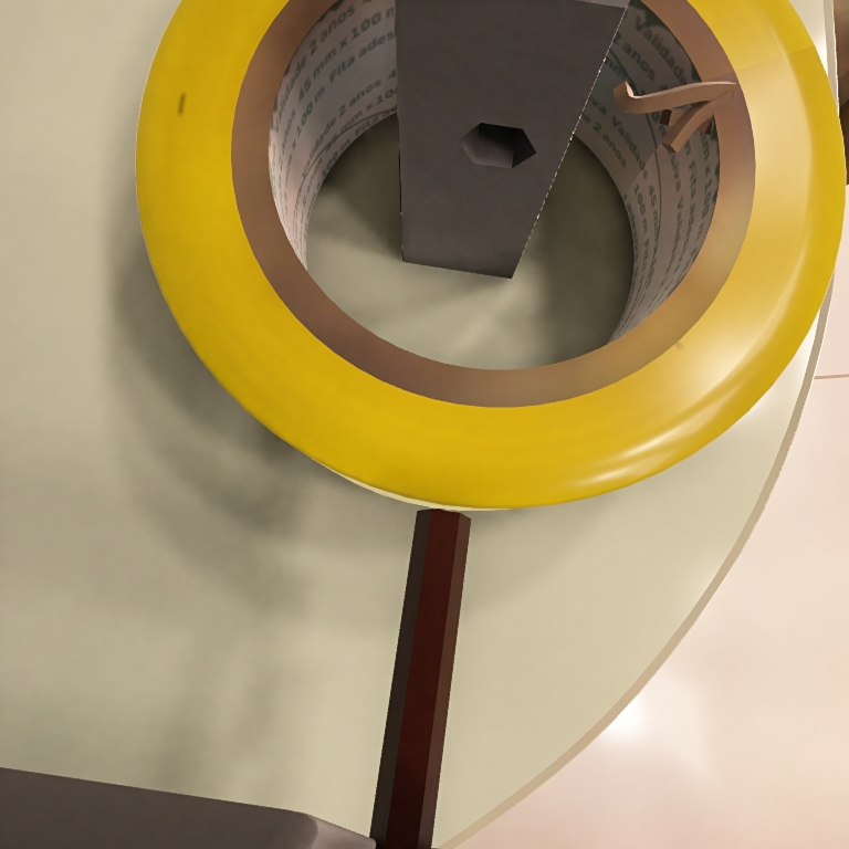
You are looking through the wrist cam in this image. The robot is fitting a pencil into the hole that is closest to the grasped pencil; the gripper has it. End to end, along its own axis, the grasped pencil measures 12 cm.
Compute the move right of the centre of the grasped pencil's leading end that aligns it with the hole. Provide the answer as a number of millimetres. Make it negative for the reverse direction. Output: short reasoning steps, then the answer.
Leading end at x=444, y=514, hole at x=497, y=146
Gap along the axis ≈ 54.9 mm
Pushed straight in, it lands at x=498, y=147
Its miss has a component of 1.9 px right
Scale that way ≈ 6.71 px/mm
Offset = 1.9 / 6.71 = 0.3 mm
Answer: -0.3

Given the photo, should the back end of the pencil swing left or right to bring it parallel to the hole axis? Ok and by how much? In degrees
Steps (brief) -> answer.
Leading end at x=444, y=514
30 mm back along its center line: x=412, y=750
If it were straight, that would be at x=410, y=740
The difference has a component of 3.2 px right
At about 7.8 px/mm, that's 3.2 / 7.8 = 0.4 mm
Its back end leans asin(0.4 / 30) = 1° that way, so its leading end points left
Answer: left, 1°

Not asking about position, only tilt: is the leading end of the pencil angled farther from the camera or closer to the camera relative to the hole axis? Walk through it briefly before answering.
If it were straight, the pencil would be seen about 89° from end-on
It's seen about 80° from end-on
Its back end leans 89 - 80 = 9° closer to the camera, so its leading end points farther from the camera
Answer: farther

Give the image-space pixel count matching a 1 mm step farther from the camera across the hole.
3.7

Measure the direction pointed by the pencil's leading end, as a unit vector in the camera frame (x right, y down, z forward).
[0.14, -0.94, 0.30]
